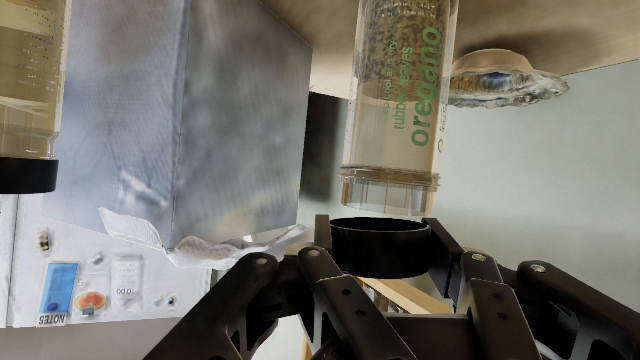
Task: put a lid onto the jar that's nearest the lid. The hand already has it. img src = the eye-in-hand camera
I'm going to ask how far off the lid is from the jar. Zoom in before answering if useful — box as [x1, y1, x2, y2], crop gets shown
[300, 100, 510, 310]
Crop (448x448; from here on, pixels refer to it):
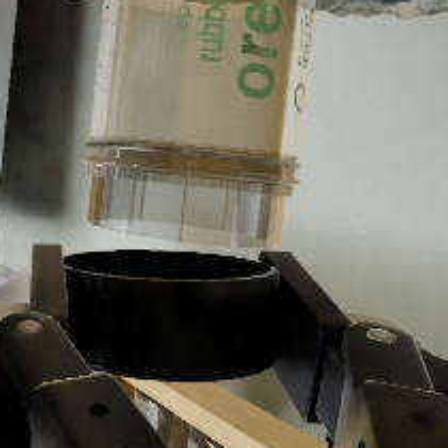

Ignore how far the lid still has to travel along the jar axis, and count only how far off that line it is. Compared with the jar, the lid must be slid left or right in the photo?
Right

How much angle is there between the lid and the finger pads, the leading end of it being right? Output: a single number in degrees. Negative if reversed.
-1
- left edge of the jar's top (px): [87, 221]
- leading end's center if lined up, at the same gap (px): [177, 262]
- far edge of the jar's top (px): [180, 225]
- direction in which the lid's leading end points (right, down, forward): [0.01, -1.00, -0.01]
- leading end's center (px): [163, 262]
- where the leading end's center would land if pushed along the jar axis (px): [166, 232]

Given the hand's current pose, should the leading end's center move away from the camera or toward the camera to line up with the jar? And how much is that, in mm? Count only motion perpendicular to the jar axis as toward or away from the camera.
Can't tell exactly from this view: probably between 16 mm toward and 7 mm away. I'd look again from closer, or from another side.
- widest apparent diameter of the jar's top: 193 px
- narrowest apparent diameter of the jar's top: 17 px
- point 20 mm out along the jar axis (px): [171, 318]
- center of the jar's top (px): [180, 232]

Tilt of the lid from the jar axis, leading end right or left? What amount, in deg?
left, 5°

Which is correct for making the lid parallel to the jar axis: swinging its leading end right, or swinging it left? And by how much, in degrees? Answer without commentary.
right, 5°
